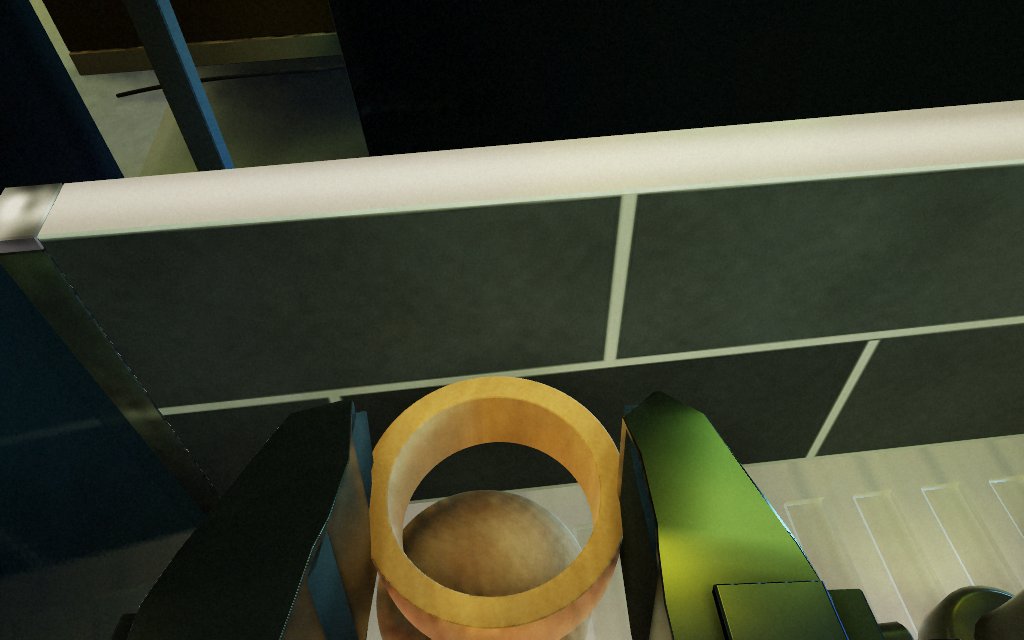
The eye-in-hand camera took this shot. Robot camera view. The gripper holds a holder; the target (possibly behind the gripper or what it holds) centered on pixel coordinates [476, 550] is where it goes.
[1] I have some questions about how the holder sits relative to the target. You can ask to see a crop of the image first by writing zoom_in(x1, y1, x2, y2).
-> zoom_in(380, 260, 760, 640)
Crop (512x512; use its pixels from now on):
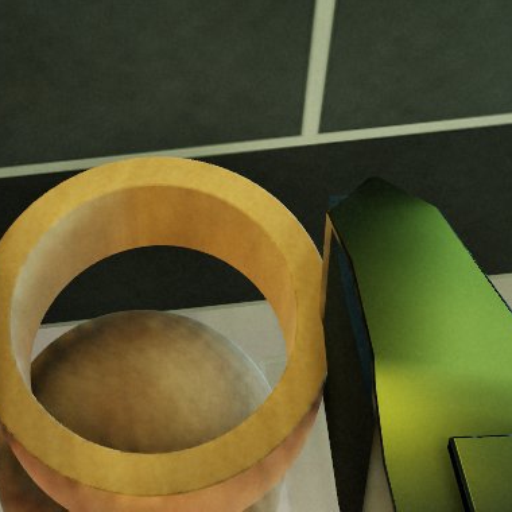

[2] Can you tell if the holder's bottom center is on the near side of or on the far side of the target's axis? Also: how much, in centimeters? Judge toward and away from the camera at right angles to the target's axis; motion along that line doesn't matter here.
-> 0.0 cm

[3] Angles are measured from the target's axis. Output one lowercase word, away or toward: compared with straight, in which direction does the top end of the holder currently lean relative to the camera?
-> toward

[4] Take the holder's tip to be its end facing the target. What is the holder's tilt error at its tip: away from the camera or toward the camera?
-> The tip is off by 3° away from the camera.
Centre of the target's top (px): (129, 391)
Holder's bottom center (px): (158, 359)
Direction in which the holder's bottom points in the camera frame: [0.02, 0.62, 0.78]
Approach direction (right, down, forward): [0.03, 0.66, 0.75]
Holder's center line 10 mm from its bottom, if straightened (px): (155, 322)
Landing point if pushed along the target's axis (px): (161, 386)
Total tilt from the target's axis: 3°
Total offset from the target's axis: 0.4 cm
